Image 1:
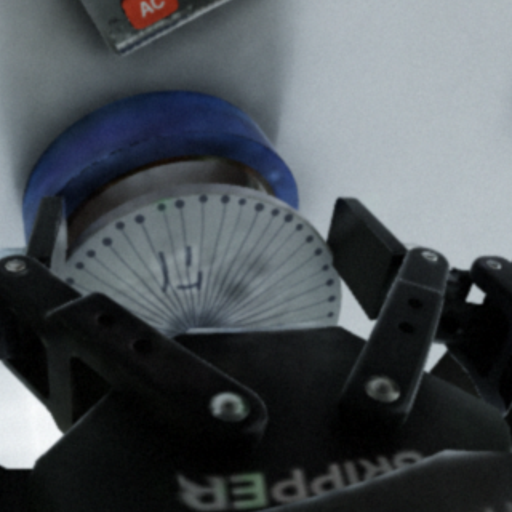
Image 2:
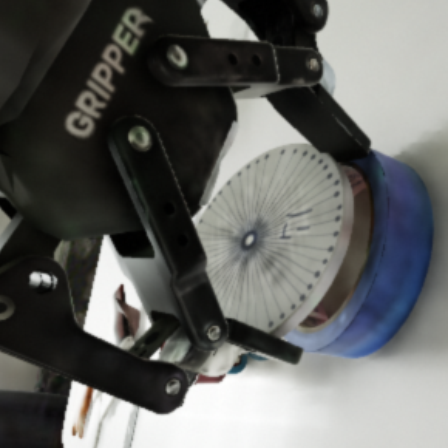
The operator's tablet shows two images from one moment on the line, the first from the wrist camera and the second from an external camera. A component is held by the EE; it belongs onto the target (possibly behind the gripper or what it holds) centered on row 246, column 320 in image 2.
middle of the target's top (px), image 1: (170, 247)
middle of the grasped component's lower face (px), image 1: (193, 320)
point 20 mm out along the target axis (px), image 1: (187, 292)
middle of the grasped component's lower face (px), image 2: (263, 247)
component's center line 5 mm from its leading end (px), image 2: (255, 242)
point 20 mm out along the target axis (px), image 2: (281, 235)
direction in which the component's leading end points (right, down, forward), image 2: [0.59, 0.37, 0.72]
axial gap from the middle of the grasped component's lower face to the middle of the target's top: 20.8 mm
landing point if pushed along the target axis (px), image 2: (302, 258)
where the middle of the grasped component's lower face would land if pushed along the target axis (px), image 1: (176, 275)

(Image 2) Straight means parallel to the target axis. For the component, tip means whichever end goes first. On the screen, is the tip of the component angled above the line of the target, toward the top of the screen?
No

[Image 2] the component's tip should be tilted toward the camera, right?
yes

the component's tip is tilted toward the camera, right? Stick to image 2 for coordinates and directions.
no

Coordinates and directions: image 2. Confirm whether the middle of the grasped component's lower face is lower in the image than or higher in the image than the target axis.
lower

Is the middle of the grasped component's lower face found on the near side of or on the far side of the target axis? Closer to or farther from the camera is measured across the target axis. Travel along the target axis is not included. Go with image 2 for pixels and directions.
far side

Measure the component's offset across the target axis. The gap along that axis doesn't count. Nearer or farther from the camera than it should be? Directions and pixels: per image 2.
farther
